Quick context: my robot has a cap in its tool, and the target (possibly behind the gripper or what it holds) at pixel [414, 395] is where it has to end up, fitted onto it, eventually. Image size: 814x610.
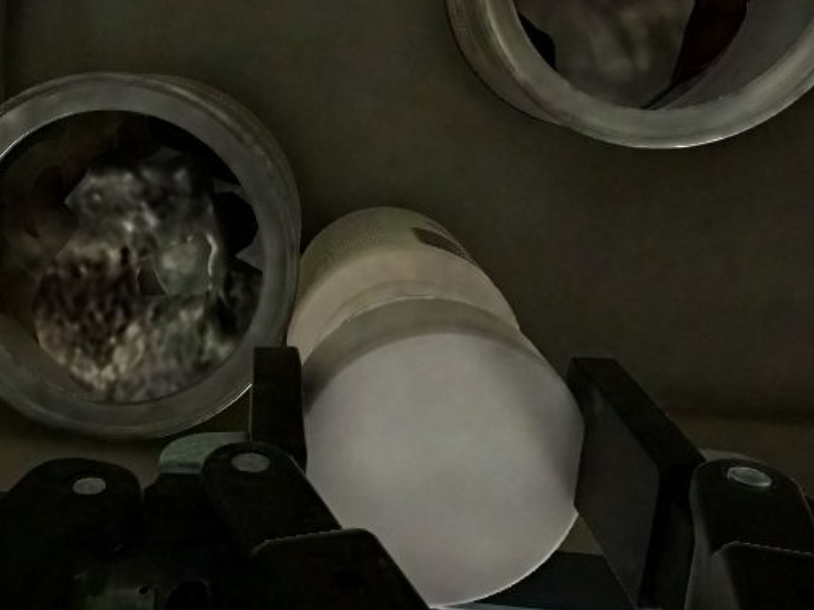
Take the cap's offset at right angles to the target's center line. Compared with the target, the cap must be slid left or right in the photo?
Right

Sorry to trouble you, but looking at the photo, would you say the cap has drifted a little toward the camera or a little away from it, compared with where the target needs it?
toward

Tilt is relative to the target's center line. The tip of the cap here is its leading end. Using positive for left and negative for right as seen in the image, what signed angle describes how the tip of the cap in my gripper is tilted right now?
2°

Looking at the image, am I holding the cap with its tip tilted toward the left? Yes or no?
Yes

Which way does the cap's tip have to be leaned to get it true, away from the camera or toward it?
Away

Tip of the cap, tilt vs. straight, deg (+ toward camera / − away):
5°

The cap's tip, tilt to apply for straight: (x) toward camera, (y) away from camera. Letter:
y
